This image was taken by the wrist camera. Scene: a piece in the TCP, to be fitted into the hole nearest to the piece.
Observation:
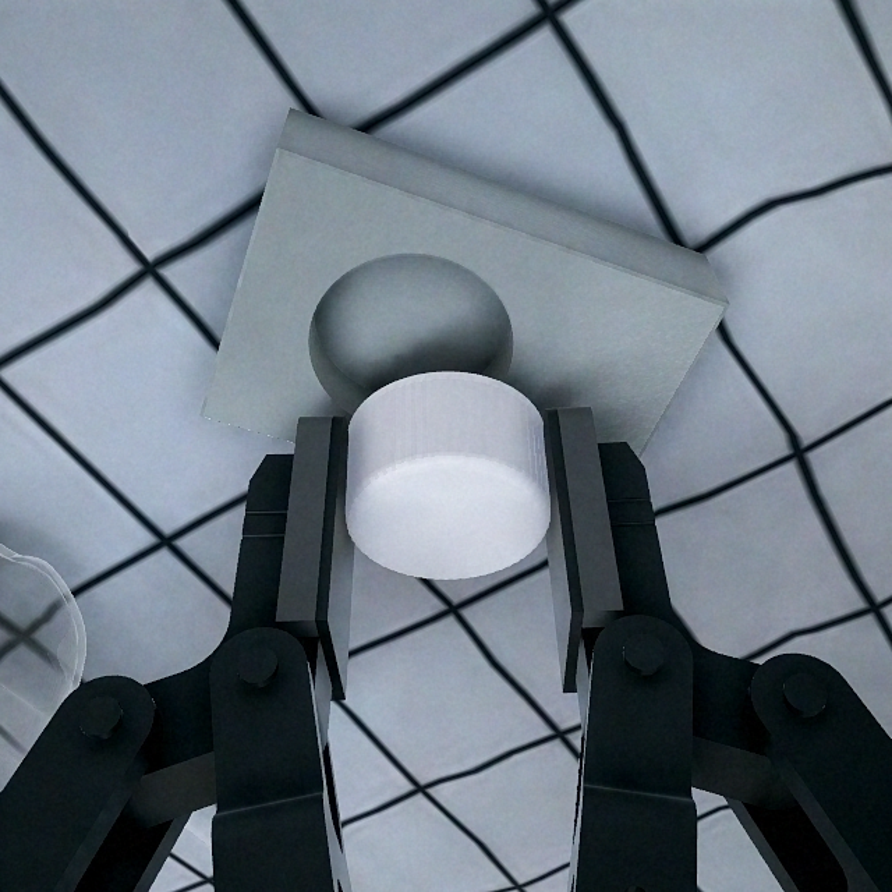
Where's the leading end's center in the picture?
(446, 439)
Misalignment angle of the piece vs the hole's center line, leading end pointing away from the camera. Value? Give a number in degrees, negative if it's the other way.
-14
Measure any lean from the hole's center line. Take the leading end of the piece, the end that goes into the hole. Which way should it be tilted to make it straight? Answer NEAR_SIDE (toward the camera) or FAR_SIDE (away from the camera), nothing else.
FAR_SIDE
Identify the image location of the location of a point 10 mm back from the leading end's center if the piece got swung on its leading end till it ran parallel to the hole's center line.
(447, 477)
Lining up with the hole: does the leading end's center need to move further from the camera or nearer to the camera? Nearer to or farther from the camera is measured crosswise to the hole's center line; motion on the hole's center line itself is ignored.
nearer
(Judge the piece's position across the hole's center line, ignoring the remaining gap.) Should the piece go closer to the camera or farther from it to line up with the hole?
Closer
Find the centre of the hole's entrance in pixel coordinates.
(411, 347)
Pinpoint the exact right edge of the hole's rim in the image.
(513, 347)
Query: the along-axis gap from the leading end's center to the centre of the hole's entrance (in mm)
7.3
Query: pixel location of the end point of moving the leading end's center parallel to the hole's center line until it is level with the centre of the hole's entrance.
(445, 414)
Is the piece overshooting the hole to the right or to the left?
right
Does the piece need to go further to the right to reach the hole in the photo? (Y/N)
N
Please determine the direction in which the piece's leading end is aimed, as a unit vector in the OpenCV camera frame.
[-0.02, -0.76, 0.65]
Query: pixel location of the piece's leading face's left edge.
(347, 440)
